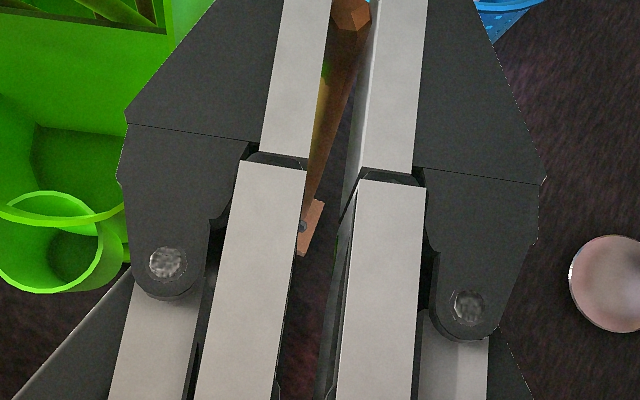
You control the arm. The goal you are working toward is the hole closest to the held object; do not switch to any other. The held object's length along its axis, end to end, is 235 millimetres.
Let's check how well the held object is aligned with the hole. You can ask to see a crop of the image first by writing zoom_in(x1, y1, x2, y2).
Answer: zoom_in(250, 160, 350, 260)
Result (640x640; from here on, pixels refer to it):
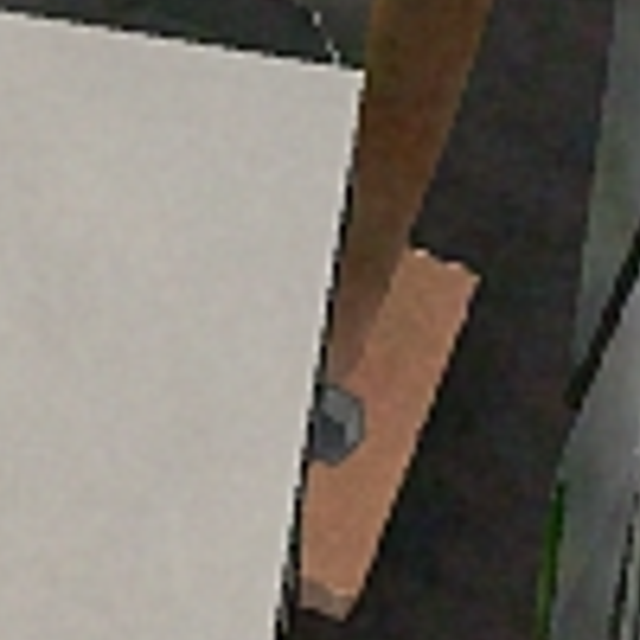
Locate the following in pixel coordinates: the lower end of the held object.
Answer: (330, 355)
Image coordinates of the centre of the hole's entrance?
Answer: (324, 422)
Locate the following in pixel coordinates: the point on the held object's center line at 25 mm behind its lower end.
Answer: (341, 310)
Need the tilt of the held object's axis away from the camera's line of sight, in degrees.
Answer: 7
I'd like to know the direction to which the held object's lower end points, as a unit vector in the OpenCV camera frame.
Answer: [-0.06, 0.15, 0.99]
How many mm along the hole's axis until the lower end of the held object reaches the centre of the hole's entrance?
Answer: Hard to tell when looking along the axis: probably 0 to 18 mm. A look from the side would help.
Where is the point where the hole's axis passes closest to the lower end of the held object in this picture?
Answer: (325, 421)
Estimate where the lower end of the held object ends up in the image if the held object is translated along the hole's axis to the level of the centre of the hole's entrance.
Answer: (329, 356)
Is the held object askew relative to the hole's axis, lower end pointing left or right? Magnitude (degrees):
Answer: 1° right
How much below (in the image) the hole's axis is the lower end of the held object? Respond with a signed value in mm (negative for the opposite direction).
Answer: -5.1
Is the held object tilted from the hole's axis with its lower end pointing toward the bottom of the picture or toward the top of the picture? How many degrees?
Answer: 0°
